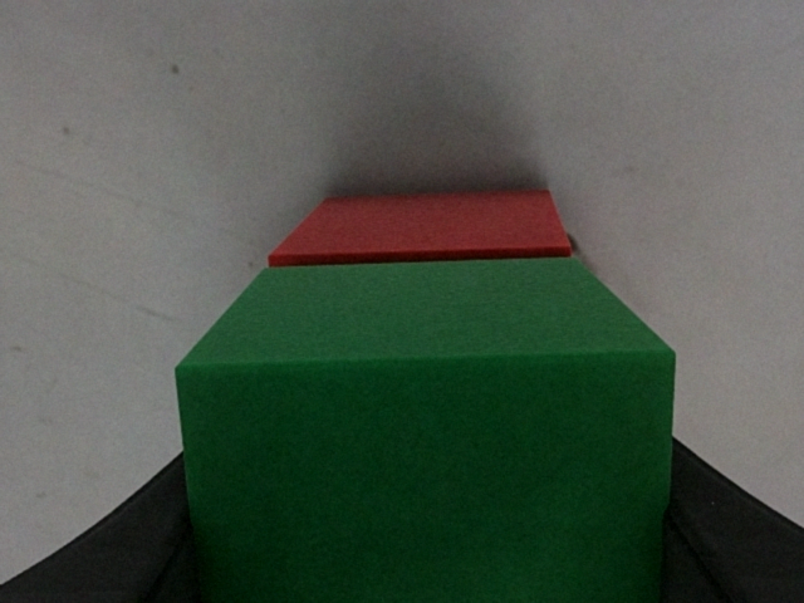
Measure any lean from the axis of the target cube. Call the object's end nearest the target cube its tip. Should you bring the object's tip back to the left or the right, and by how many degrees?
The right, 4.4°
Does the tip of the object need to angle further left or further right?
Further right
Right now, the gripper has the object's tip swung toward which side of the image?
Left
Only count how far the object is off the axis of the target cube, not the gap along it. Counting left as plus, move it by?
1 mm
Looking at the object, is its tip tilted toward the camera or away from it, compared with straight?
away
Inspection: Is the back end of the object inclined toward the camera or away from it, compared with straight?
The back end is inclined 5.4° toward the camera.
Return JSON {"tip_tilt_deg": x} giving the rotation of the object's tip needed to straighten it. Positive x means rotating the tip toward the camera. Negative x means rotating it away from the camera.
{"tip_tilt_deg": 5.4}
